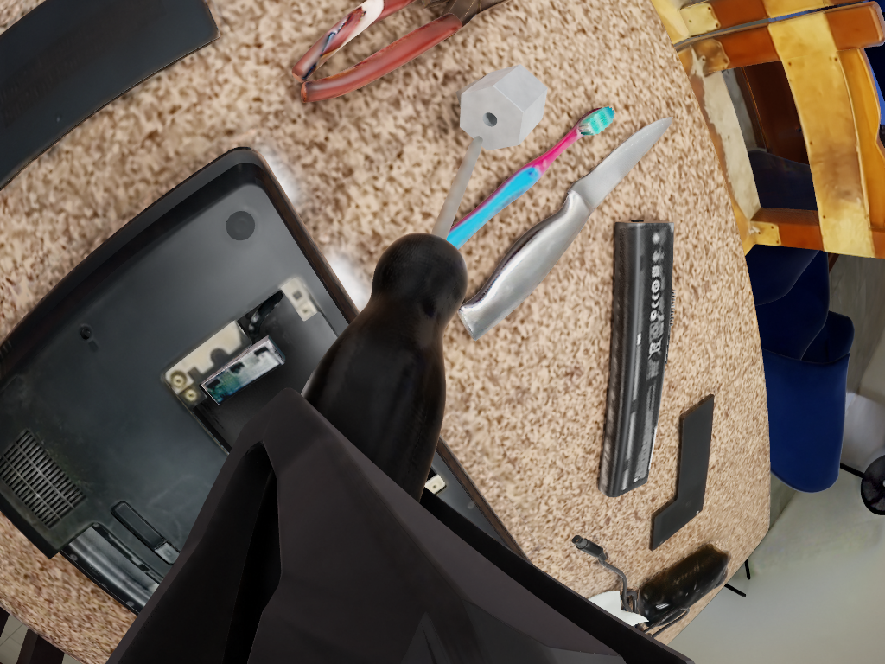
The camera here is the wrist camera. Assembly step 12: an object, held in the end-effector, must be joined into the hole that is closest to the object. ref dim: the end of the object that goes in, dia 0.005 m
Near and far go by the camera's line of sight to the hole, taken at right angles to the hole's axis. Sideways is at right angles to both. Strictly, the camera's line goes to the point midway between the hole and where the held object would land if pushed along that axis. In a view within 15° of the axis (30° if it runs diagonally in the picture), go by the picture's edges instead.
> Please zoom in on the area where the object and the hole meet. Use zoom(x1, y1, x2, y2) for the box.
zoom(410, 80, 510, 180)
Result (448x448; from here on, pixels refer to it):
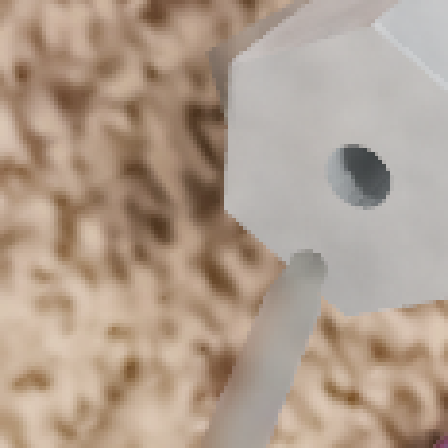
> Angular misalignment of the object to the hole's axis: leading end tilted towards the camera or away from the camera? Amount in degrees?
away, 12 degrees
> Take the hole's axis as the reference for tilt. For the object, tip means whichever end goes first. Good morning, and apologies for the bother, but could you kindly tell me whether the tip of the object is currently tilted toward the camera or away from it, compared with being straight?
Away
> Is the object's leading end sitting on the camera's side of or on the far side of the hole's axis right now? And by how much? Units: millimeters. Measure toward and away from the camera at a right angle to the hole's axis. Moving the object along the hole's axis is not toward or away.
far side, 7.0 mm
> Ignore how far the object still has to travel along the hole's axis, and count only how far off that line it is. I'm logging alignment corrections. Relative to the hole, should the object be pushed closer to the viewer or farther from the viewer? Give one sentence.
It should be pushed closer to the viewer.
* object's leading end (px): (312, 255)
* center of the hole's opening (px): (358, 177)
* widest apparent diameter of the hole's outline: 71 px
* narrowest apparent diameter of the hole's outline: 56 px
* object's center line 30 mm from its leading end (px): (246, 416)
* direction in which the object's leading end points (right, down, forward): [0.24, -0.77, 0.59]
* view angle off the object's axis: 28 degrees
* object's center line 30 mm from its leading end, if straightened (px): (155, 413)
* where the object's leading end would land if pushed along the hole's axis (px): (333, 235)
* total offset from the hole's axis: 7.4 mm
